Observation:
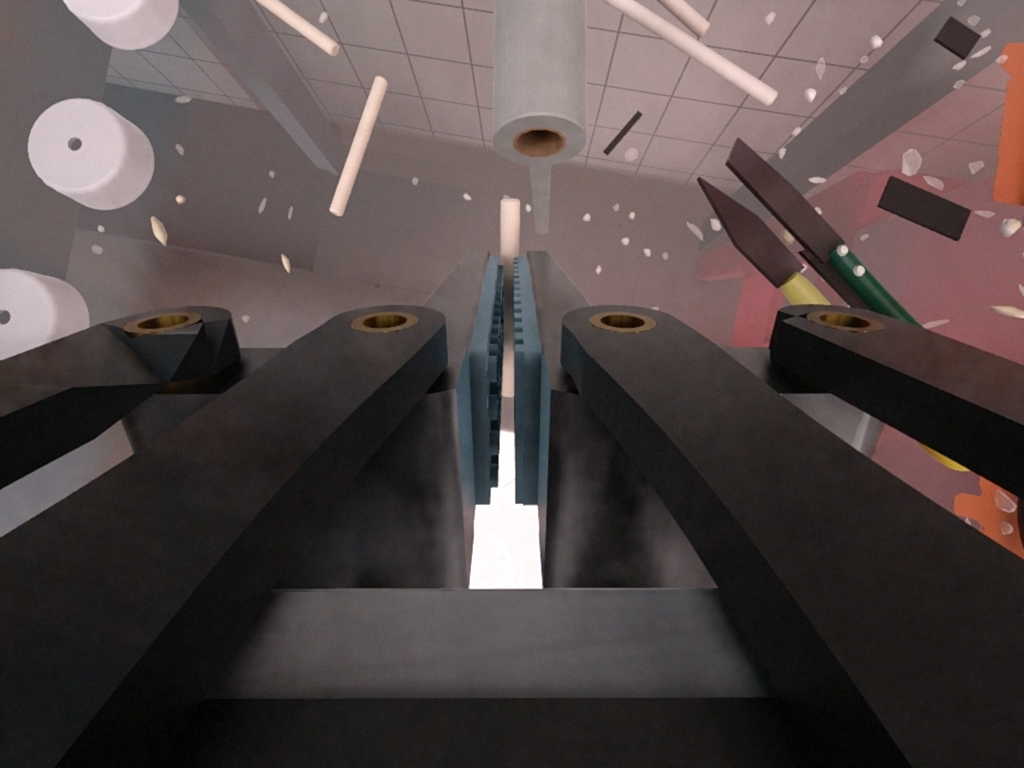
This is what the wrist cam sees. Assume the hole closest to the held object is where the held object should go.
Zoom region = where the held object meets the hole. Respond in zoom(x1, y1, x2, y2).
zoom(340, 30, 630, 320)
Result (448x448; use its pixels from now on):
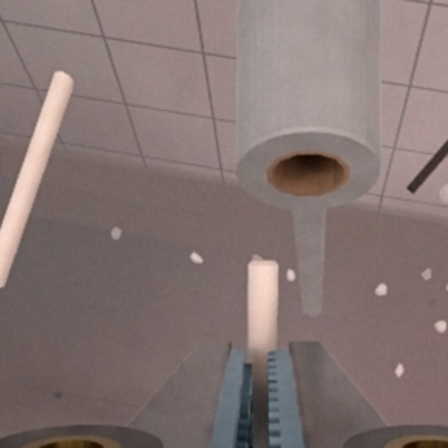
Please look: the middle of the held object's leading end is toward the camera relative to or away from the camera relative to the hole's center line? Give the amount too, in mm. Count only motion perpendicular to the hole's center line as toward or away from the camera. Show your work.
Leading end at [263, 260], hole at [308, 174]
Gap along the axis ≈ 11.1 mm
Pushed straight in, it lands at [263, 182]
Its miss has a component of 7.4 px away from the camera
Scale that way ≈ 3.95 px/mm
Offset = 7.4 / 3.95 = 1.9 mm
So: away, 1.9 mm
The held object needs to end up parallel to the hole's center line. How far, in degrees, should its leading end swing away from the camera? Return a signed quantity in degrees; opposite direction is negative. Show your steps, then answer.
If it were straight, the held object would be seen about 66° from end-on
It's seen about 93° from end-on
Its rear end leans 93 - 66 = 27° away from the camera, so its leading end points toward the camera
So: 27
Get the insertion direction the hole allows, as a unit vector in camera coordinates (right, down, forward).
[0.01, -1.00, 0.05]
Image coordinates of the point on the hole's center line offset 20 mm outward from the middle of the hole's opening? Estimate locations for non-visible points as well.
[307, 319]
